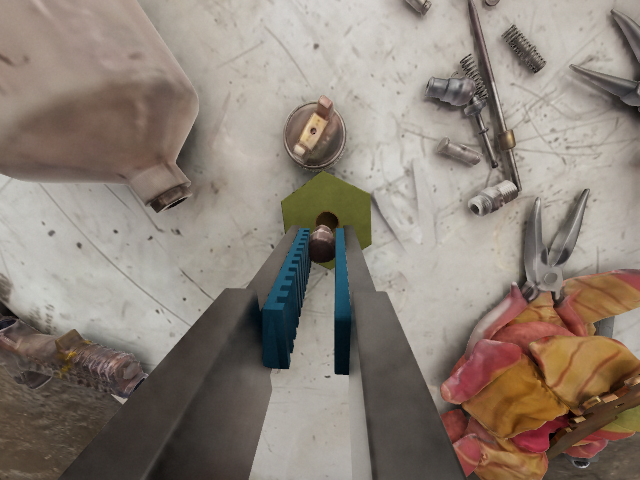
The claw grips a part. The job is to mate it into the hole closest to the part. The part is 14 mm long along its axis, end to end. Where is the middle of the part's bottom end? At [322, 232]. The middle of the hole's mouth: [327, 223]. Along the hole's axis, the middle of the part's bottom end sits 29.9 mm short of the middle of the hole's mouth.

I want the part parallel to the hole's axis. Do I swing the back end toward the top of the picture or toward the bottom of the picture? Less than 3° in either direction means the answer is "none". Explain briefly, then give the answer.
Leading end at [322, 232]
10 mm back along its center line: [321, 245]
If it were straight, that would be at [321, 238]
The difference has a component of 7.8 px toward the bottom of the picture
At about 2.54 px/mm, that's 7.8 / 2.54 = 3.1 mm
Its back end leans asin(3.1 / 10) = 18° that way, so its leading end points toward the top of the picture
Final answer: Up
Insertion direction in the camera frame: [0.04, -0.26, 0.97]
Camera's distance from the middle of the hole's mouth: 12.2 cm
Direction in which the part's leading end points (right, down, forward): [0.06, -0.54, 0.84]
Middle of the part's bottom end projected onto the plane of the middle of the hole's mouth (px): [324, 220]
